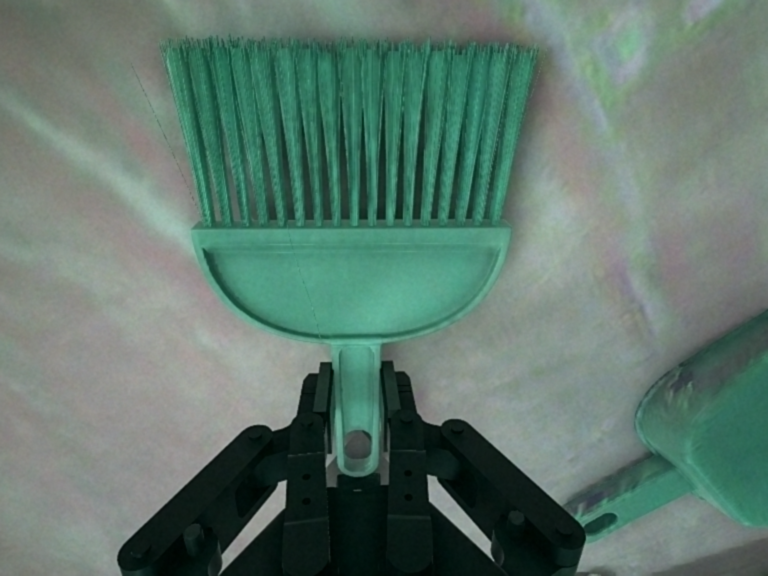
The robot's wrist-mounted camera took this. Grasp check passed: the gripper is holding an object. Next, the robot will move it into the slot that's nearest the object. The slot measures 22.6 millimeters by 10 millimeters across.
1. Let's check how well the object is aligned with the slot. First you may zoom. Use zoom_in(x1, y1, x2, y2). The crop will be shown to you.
zoom_in(280, 370, 430, 520)
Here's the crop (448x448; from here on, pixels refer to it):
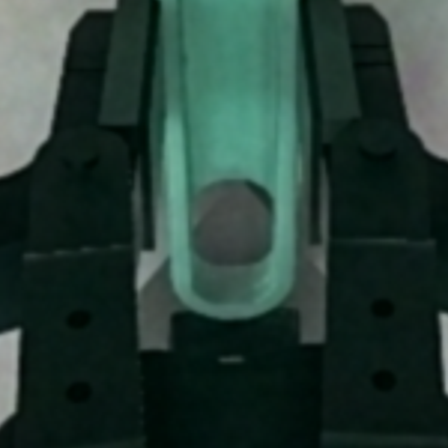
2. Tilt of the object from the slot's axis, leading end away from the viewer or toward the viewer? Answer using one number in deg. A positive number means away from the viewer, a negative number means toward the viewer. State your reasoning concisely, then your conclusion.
Leading end at (234,301)
50 mm back along its center line: (230,73)
If it were straight, that would be at (222,77)
The difference has a component of 2.9 px away from the viewer
At about 4.22 px/mm, that's 2.9 / 4.22 = 0.7 mm
Its tail end leans asin(0.7 / 50) = 1° that way, so its leading end points toward the viewer
Answer: -1
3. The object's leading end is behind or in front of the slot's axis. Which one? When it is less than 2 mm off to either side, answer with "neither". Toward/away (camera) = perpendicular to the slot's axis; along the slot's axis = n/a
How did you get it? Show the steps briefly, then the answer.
Leading end at (234,301), slot at (234,333)
Gap along the axis ≈ 1.8 mm
Pushed straight in, it lands at (234,308)
Its miss has a component of 24.4 px away from the viewer
Scale that way ≈ 4.77 px/mm
Offset = 24.4 / 4.77 = 5.1 mm
Answer: behind
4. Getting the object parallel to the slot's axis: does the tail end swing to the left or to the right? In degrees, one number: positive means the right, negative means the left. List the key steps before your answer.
Leading end at (234,301)
50 mm back along its center line: (230,73)
If it were straight, that would be at (222,77)
The difference has a component of 7.9 px to the right
At about 6.37 px/mm, that's 7.9 / 6.37 = 1.2 mm
Its tail end leans asin(1.2 / 50) = 1° that way, so its leading end points to the left
Answer: -1
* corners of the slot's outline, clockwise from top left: (170,311), (299,307), (301,355), (166,360)
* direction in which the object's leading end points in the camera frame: [-0.01, 0.90, 0.44]
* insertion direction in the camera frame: [0.01, 0.89, 0.46]
